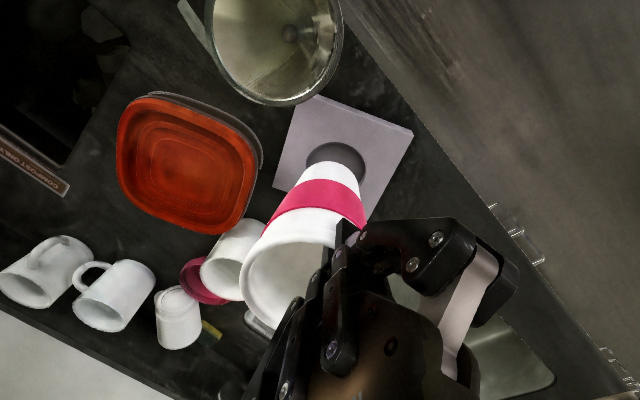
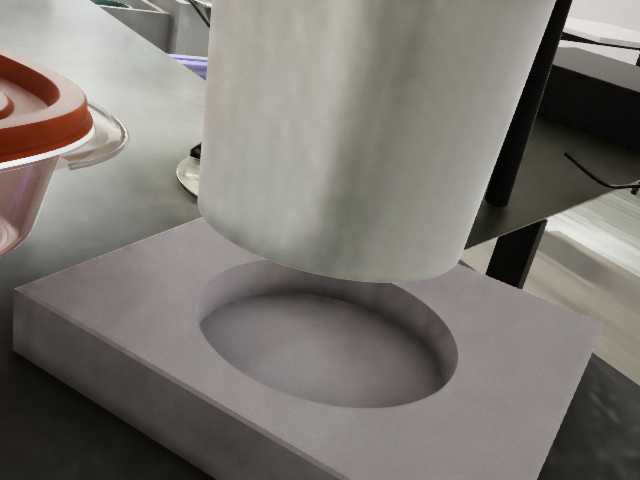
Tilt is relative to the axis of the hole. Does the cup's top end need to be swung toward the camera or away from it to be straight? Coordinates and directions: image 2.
The top end needs to be swung toward the camera.
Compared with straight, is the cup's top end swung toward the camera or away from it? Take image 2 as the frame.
The top end is swung away from the camera.
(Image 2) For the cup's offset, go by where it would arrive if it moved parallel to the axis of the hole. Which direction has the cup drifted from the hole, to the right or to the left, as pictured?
It has drifted to the left.
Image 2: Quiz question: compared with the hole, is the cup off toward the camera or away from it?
Toward it
